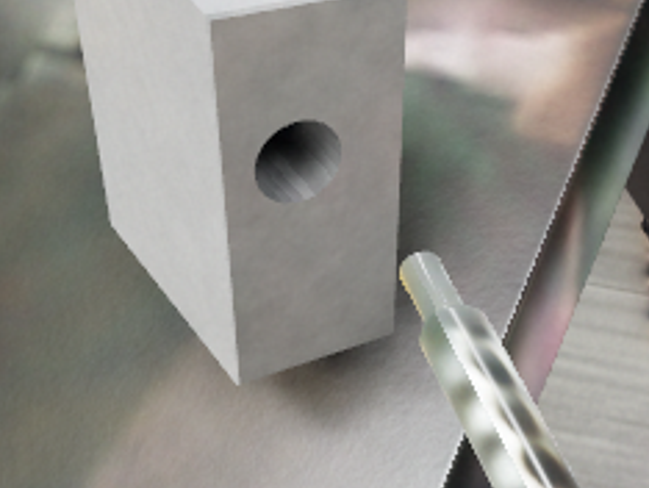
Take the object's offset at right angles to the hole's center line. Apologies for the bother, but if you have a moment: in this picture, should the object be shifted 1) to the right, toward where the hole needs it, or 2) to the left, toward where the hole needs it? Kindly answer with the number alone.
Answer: 2
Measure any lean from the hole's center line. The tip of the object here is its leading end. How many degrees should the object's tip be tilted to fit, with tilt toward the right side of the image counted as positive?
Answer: -11°
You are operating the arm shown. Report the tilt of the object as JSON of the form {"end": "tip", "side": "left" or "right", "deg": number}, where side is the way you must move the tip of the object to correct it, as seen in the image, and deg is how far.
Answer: {"end": "tip", "side": "left", "deg": 11}
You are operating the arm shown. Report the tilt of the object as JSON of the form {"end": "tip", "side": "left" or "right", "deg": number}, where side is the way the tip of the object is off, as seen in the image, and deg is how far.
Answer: {"end": "tip", "side": "right", "deg": 11}
